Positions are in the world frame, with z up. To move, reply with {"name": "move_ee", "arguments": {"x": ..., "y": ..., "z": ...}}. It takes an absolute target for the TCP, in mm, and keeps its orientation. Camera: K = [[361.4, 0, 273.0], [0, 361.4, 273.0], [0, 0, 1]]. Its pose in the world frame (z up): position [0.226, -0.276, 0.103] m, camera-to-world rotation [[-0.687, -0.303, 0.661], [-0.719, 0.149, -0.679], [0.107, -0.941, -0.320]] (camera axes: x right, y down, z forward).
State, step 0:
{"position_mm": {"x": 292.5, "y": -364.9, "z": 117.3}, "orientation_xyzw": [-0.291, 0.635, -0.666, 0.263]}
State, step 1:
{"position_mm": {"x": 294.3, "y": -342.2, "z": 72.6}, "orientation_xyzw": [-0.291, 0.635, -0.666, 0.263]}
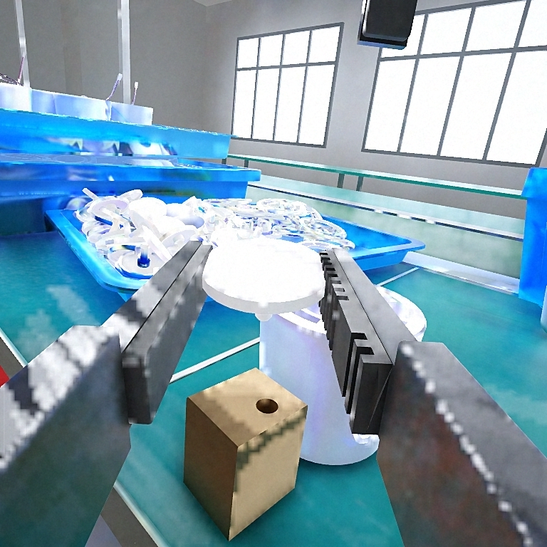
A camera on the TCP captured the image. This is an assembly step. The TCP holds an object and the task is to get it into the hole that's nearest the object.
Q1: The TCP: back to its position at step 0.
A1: {"name": "move_ee", "arguments": {"x": 292.5, "y": -364.9, "z": 117.3}}
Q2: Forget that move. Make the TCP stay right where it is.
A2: {"name": "move_ee", "arguments": {"x": 294.3, "y": -342.2, "z": 72.6}}
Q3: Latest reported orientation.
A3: [-0.291, 0.635, -0.666, 0.263]
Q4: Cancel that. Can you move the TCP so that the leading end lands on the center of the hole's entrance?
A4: {"name": "move_ee", "arguments": {"x": 290.5, "y": -343.8, "z": 45.4}}
